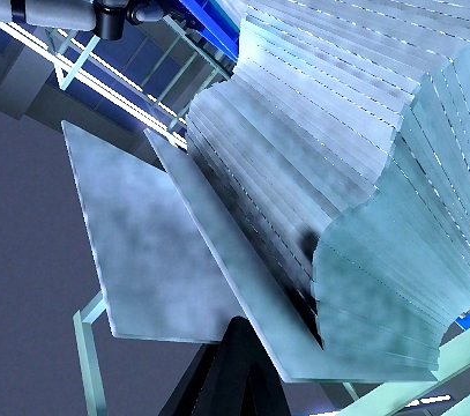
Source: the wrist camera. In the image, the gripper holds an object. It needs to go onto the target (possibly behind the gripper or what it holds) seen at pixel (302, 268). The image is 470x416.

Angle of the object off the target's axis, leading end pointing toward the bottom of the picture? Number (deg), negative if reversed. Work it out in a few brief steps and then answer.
Leading end at (219, 246)
10 mm back along its center line: (206, 259)
If it were straight, that would be at (206, 259)
The difference has a component of 0.2 px toward the top of the picture
At about 1.96 px/mm, that's 0.2 / 1.96 = 0.1 mm
Its back end leans asin(0.1 / 10) = 1° that way, so its leading end points toward the bottom of the picture
Final answer: 1
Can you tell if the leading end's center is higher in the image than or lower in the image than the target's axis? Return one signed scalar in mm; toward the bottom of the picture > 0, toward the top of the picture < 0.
-35.1
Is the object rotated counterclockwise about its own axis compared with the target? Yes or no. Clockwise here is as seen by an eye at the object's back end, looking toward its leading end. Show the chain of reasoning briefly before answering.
Across its leading end, its midline runs from (181, 180) to (275, 345)
Matched to the target, that would run from (183, 181) to (273, 345)
So it's rolled about 2° clockwise
Final answer: no
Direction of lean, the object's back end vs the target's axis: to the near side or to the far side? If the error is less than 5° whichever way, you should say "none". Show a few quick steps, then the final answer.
Leading end at (219, 246)
10 mm back along its center line: (206, 259)
If it were straight, that would be at (206, 259)
The difference has a component of 0.2 px to the far side
At about 0.76 px/mm, that's 0.2 / 0.76 = 0.3 mm
Its back end leans asin(0.3 / 10) = 2° that way, so its leading end points to the near side
Final answer: none
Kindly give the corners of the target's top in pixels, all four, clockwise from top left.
(141, 129), (308, 235), (436, 384), (282, 386)
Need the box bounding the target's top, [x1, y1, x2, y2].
[141, 129, 436, 386]
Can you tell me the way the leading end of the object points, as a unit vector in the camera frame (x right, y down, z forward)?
[0.66, -0.70, -0.29]
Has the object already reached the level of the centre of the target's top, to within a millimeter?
no
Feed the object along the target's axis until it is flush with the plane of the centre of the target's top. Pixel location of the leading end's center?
(250, 214)
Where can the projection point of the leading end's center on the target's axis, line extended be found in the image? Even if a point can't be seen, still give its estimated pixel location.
(268, 300)
